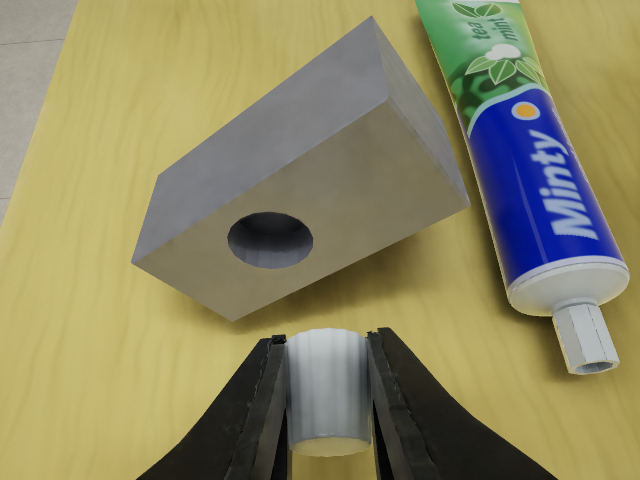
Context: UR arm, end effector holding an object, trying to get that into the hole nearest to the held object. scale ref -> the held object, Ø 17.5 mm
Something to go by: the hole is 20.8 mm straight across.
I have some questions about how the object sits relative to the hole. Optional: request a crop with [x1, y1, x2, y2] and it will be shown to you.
[180, 140, 520, 480]
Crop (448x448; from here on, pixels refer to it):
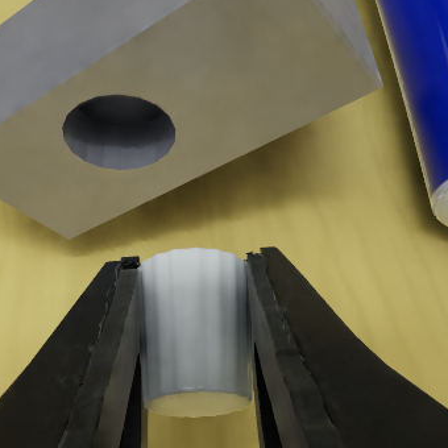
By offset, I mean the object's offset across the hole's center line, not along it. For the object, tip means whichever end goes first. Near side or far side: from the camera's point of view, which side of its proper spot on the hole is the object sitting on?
Near side
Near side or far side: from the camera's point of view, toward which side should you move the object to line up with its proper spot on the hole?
Far side
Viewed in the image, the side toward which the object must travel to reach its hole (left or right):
Left
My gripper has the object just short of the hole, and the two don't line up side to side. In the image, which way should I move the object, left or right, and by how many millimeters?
Left, 12 mm
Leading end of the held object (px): [192, 271]
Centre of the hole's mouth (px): [119, 134]
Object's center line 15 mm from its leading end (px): [196, 372]
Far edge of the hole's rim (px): [121, 170]
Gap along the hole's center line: 29 mm
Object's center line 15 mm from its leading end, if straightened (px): [195, 369]
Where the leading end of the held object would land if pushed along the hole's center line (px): [187, 130]
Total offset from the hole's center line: 13 mm
